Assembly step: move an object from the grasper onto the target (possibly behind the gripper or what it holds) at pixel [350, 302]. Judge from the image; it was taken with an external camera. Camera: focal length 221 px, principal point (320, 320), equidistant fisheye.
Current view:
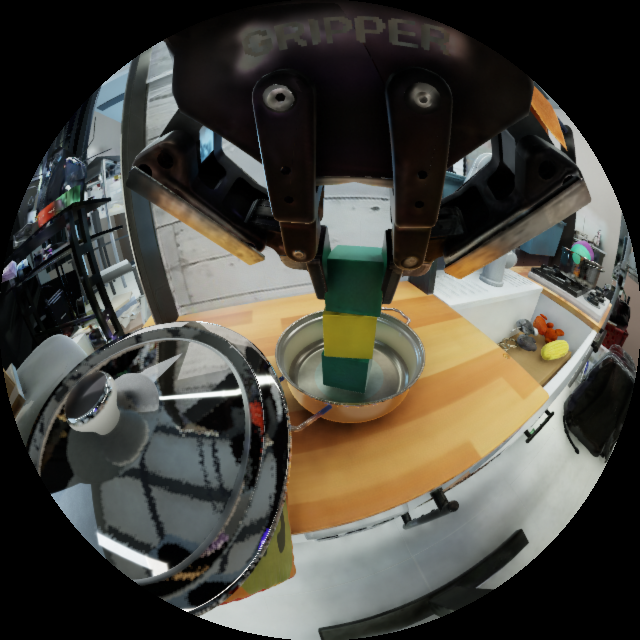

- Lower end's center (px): (356, 301)
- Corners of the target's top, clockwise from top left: (328, 291), (374, 293), (377, 317), (321, 314)
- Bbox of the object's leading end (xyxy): [325, 289, 383, 318]
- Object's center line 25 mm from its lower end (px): (357, 259)
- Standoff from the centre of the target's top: 1 mm
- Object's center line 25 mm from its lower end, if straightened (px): (357, 259)
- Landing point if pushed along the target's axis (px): (356, 303)

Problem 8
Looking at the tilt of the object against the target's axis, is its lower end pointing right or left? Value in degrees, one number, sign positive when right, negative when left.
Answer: 0

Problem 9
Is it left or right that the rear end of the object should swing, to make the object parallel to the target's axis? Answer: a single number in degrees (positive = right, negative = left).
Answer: 0

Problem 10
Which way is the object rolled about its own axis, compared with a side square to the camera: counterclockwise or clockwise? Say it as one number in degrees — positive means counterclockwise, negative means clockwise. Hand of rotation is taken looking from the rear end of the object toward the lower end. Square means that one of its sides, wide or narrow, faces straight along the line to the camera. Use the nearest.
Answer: -8

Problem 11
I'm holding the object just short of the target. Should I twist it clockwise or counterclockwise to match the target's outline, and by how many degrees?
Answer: Counterclockwise, 8 degrees.

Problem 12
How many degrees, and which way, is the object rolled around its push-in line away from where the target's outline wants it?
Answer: 8° clockwise.
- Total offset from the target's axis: 3 mm
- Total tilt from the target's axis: 1 degree
